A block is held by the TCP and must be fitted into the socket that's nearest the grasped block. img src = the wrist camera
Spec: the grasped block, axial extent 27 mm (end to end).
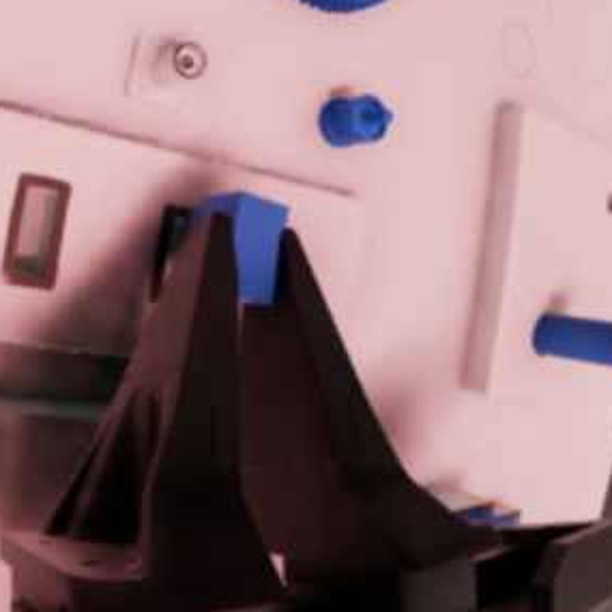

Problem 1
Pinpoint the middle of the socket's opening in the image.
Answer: [186, 257]
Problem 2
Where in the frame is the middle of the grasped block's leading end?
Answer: [193, 250]
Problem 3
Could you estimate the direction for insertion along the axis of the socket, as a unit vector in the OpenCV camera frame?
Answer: [-0.53, 0.02, 0.85]
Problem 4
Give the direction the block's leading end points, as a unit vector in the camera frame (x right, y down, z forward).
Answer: [-0.56, 0.10, 0.82]
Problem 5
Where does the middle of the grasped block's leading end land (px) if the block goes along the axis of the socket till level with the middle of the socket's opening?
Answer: [187, 249]
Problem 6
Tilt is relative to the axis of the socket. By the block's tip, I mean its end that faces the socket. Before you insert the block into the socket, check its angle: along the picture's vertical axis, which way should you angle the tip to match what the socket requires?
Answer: Up
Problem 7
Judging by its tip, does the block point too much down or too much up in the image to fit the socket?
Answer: down
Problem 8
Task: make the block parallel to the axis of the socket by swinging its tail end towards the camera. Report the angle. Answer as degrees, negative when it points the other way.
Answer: 1
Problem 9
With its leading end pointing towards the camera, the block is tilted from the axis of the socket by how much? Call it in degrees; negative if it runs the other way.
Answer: 1
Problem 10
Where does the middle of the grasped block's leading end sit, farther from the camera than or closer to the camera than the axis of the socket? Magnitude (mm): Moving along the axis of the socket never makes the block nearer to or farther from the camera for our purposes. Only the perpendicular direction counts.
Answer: farther, 0.1 mm
